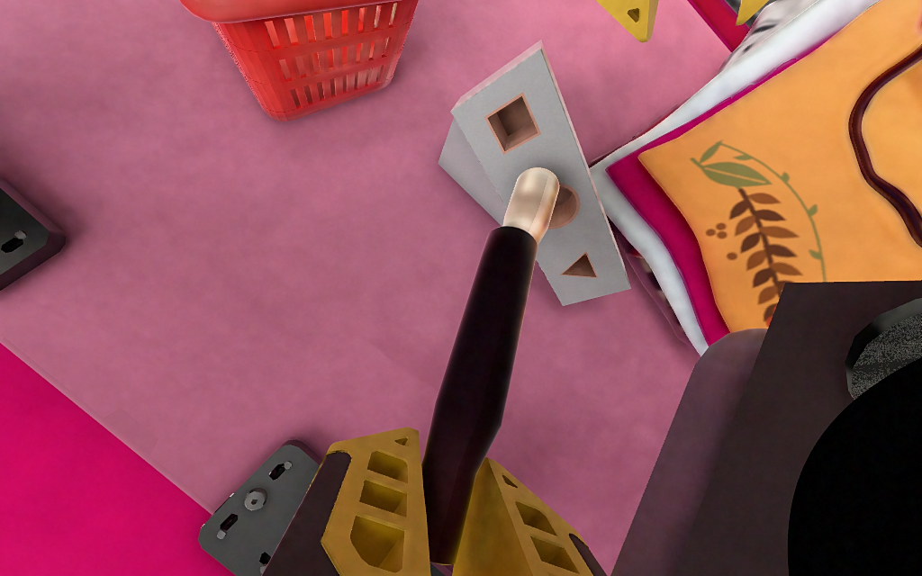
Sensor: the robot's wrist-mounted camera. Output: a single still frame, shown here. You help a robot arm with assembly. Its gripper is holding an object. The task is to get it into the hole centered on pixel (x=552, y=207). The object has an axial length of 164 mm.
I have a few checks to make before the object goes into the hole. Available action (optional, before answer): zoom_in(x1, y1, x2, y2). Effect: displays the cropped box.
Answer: zoom_in(400, 10, 710, 320)
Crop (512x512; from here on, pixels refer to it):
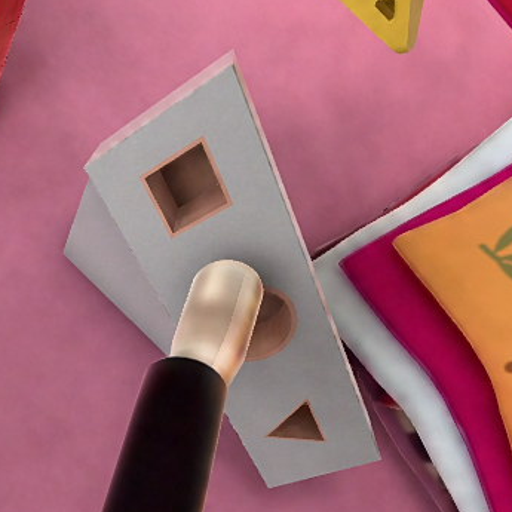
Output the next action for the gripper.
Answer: Tilt the object's back end 9° to the right and 11° toward the viewer, pivoting on its leading end. Move the object 7.8 mm to the right and 22.2 mm away from the viewer. Then push it straight in.
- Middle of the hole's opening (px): [250, 326]
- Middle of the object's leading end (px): [227, 288]
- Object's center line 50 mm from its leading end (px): [198, 401]
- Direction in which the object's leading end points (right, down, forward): [0.29, -0.81, 0.51]
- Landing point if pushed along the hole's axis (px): [227, 271]
